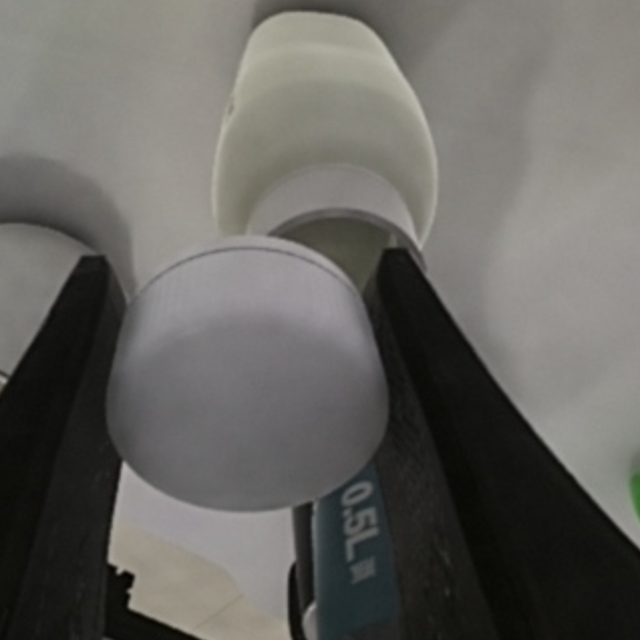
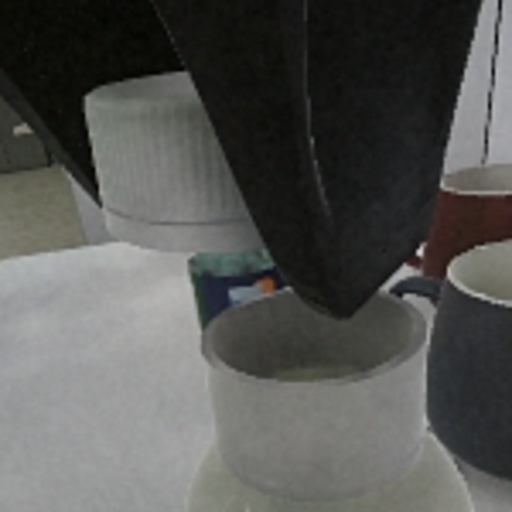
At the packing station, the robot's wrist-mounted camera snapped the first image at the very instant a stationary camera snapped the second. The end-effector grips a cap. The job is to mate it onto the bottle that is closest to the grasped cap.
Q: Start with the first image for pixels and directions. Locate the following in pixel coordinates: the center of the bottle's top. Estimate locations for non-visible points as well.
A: (333, 292)

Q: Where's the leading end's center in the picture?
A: (246, 345)

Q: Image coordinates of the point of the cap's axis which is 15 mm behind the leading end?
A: (247, 412)

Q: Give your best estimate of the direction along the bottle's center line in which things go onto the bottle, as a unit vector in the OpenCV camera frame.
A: [0.05, -0.56, 0.83]

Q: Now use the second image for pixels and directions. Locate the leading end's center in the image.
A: (232, 206)

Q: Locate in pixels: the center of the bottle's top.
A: (309, 328)

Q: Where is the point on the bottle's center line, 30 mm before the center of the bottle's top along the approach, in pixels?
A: (294, 107)

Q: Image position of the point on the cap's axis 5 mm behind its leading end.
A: (230, 172)

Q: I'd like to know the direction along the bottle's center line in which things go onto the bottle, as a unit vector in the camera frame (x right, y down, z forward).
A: [0.14, 0.85, 0.51]

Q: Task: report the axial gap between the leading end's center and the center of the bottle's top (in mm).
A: 17 mm

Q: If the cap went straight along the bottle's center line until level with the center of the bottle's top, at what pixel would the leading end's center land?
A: (246, 305)

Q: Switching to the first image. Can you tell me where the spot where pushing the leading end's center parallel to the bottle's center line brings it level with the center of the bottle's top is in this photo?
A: (251, 289)

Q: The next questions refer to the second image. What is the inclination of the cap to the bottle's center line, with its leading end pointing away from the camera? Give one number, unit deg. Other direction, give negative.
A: 3

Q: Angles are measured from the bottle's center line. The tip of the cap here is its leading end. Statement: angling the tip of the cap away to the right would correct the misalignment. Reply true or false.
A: true

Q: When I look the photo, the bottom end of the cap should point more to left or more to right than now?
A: right

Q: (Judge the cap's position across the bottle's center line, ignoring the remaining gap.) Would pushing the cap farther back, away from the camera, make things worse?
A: Yes

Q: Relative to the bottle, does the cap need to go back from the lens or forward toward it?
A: Forward toward the lens, 11 mm.

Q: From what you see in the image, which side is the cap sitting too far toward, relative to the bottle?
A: The left

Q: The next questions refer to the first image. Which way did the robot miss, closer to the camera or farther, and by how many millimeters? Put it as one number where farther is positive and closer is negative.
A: -1 mm

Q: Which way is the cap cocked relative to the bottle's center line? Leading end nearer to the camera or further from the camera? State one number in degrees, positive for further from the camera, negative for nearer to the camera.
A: 1

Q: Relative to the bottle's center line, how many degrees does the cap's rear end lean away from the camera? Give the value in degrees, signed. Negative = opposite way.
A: -1
